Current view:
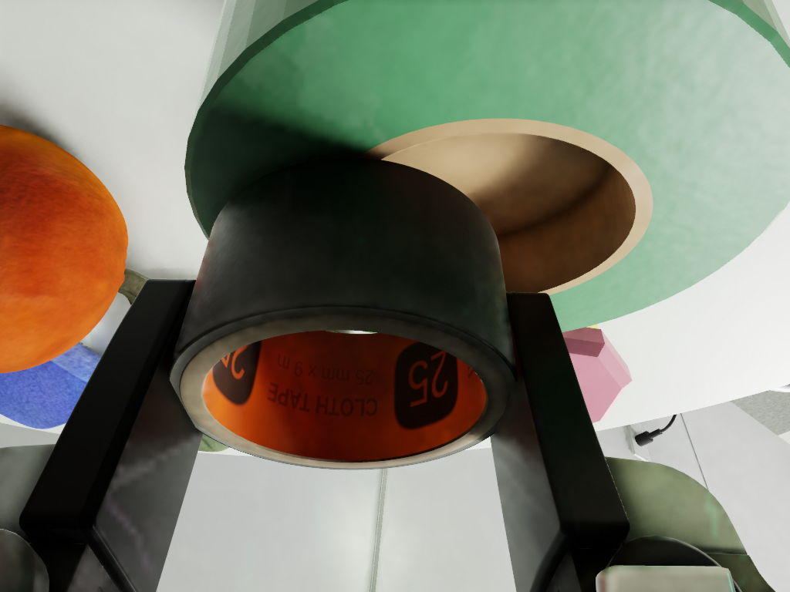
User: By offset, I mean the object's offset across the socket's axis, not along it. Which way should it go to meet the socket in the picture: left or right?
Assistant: Right
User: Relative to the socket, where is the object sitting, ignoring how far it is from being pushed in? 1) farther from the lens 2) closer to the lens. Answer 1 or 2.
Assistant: 1
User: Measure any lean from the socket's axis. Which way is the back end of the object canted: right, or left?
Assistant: It's canted right.
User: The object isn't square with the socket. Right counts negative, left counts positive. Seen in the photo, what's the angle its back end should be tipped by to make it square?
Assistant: 2°
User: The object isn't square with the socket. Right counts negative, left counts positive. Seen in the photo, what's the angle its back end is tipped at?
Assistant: -2°
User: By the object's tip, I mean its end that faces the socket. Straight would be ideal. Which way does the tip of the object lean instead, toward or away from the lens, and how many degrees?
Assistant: Away from the lens, 11°
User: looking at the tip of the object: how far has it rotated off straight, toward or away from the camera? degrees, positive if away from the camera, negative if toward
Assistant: +11°
